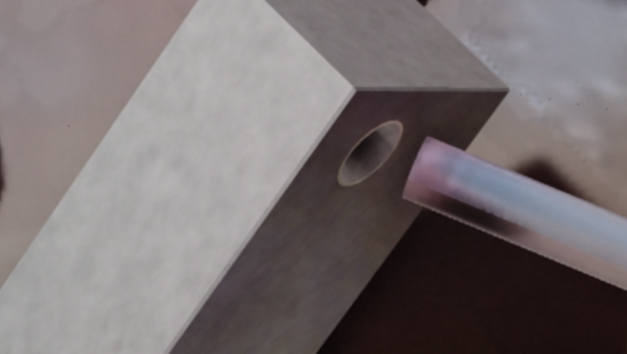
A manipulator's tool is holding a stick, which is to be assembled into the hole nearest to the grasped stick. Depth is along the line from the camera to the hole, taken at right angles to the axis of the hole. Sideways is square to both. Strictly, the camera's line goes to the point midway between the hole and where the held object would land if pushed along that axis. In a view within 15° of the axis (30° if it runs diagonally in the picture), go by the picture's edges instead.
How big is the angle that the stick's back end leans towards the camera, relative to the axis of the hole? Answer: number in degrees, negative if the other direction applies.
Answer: -16

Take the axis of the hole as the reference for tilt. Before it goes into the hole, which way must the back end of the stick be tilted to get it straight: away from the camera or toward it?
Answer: The back end must be tilted 16° toward the camera.

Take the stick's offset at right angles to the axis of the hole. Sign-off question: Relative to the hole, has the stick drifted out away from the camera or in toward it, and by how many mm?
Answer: Out away from the camera, 4 mm

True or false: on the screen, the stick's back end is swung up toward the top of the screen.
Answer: True

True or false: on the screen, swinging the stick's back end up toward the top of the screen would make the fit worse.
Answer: True

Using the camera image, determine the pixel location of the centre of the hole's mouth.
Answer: (370, 153)

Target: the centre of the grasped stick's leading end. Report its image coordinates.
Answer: (415, 166)

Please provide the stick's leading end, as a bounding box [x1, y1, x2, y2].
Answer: [402, 136, 428, 197]

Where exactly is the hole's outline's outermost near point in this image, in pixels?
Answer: (359, 142)

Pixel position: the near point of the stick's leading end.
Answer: (414, 161)

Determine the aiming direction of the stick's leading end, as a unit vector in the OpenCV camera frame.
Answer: [-0.92, -0.38, 0.07]

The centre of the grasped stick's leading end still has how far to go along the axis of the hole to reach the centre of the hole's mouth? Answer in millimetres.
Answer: 5 mm

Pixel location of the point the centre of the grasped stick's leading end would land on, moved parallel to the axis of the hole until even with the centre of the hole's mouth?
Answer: (393, 145)
